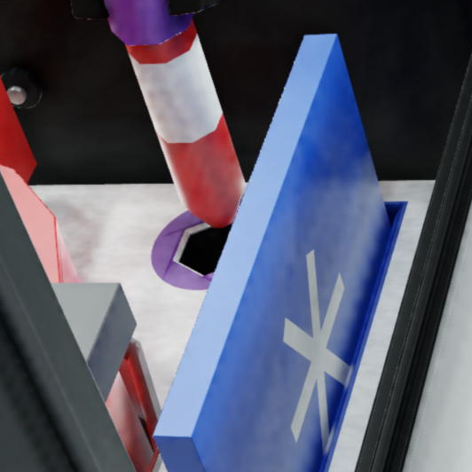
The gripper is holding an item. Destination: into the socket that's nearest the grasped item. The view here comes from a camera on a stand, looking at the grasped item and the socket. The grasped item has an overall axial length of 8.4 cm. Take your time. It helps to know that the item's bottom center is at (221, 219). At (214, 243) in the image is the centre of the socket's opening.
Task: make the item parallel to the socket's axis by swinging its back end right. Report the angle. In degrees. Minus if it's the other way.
-1
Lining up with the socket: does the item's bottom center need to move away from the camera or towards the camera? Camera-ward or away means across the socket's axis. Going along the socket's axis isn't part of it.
towards
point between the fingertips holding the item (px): (150, 4)
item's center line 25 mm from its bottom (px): (196, 143)
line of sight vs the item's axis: 51°
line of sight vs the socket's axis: 50°
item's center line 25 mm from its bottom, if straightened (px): (195, 144)
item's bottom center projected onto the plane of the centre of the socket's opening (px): (224, 227)
